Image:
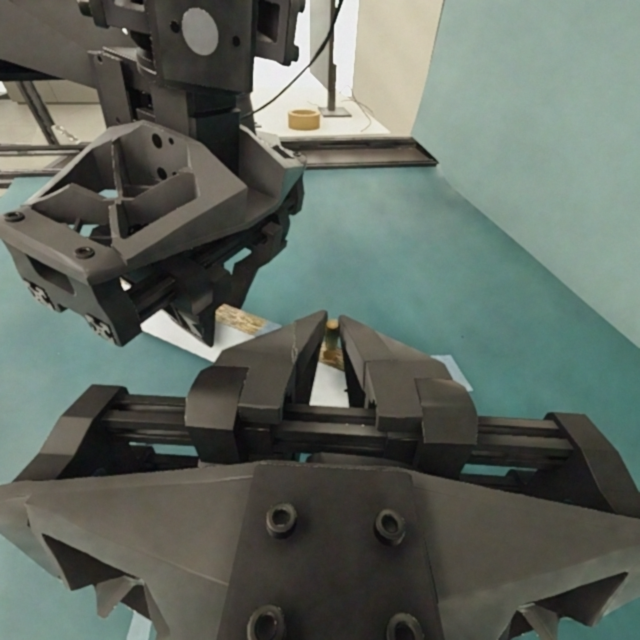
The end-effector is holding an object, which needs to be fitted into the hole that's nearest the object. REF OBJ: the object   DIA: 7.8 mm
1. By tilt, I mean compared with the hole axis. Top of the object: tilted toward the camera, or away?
Toward
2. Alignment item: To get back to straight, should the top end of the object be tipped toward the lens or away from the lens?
The top end should be tipped 10.9° away from the lens.
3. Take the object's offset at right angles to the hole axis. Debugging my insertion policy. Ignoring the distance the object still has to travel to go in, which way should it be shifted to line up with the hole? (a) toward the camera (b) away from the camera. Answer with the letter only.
a
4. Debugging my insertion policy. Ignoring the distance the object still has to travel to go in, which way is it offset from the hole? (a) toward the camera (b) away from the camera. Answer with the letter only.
b
